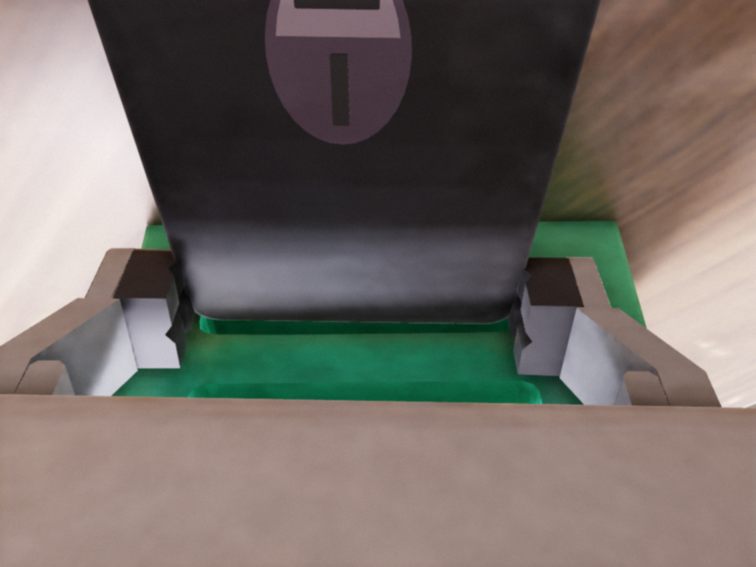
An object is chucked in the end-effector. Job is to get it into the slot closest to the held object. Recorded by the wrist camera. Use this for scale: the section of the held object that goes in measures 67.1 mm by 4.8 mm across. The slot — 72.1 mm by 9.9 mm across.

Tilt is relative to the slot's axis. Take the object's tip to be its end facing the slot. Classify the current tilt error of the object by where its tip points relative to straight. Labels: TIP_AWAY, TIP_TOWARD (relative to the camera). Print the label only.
TIP_AWAY
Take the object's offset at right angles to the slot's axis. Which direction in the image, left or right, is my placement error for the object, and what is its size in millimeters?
Left, 2.4 mm
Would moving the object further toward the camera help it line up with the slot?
No
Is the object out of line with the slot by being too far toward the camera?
Yes
